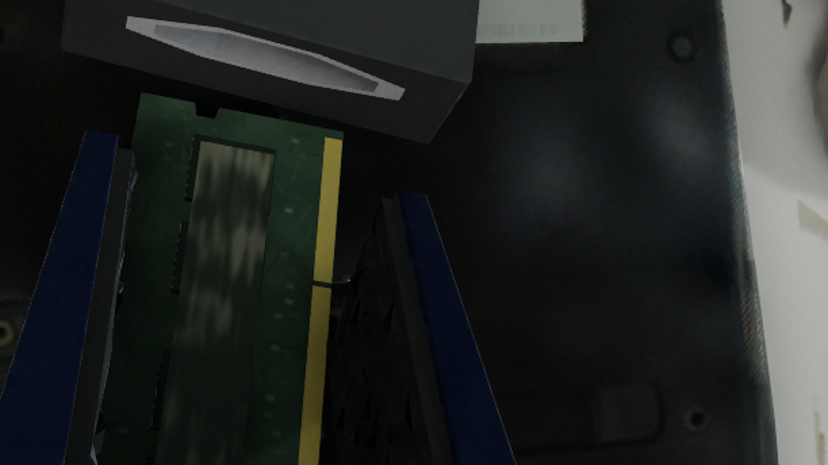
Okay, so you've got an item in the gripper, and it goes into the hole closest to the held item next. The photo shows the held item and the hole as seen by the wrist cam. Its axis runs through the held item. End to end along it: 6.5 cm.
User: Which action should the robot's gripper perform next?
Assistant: Tilt the item's tail end 4 degrees to the left, pivoting on its leading end. Shift the item 1.8 mm to the right and 2.0 mm toward the viewer. Then slide it straight in.
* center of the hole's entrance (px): (267, 57)
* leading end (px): (243, 114)
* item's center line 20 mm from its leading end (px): (227, 240)
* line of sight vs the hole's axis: 56 degrees
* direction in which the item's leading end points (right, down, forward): [0.07, -0.86, 0.50]

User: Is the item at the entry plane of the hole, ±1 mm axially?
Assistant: no
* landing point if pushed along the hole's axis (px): (254, 62)
